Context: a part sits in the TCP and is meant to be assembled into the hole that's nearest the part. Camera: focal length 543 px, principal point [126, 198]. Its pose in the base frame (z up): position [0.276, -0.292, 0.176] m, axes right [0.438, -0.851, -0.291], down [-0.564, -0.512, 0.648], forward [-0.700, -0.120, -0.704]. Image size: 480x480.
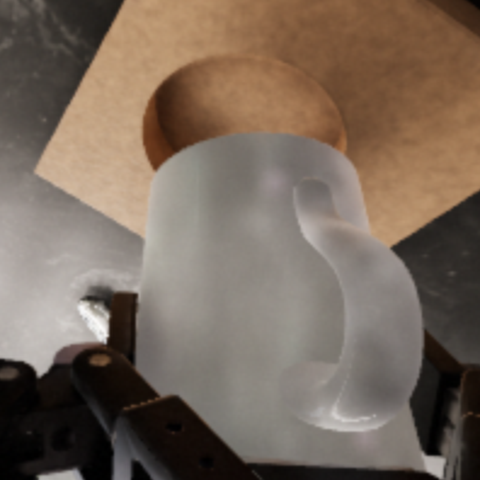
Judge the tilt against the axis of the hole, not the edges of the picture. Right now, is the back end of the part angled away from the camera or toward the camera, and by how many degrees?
Away from the camera, 19 degrees
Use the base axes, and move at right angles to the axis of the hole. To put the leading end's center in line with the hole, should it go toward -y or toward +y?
+y
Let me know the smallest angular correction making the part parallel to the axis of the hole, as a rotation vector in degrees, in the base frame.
[-20, 11, 0]
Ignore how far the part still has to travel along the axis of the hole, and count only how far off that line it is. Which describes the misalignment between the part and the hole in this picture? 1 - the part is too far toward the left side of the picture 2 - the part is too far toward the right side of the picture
2
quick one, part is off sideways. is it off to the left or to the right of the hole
to the right
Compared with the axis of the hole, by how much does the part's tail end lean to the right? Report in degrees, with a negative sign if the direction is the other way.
13
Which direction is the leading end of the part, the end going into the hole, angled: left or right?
left
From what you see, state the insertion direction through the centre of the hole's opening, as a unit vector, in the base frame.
[0.00, 0.00, -1.00]
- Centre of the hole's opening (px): [238, 145]
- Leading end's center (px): [249, 187]
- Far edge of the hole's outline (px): [223, 216]
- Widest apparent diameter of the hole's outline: 204 px
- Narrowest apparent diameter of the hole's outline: 165 px
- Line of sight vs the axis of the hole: 36°
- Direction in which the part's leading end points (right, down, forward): [0.06, -0.87, 0.48]
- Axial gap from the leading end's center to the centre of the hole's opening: 22.1 mm
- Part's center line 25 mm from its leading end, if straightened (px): [238, 242]
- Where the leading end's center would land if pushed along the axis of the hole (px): [258, 147]
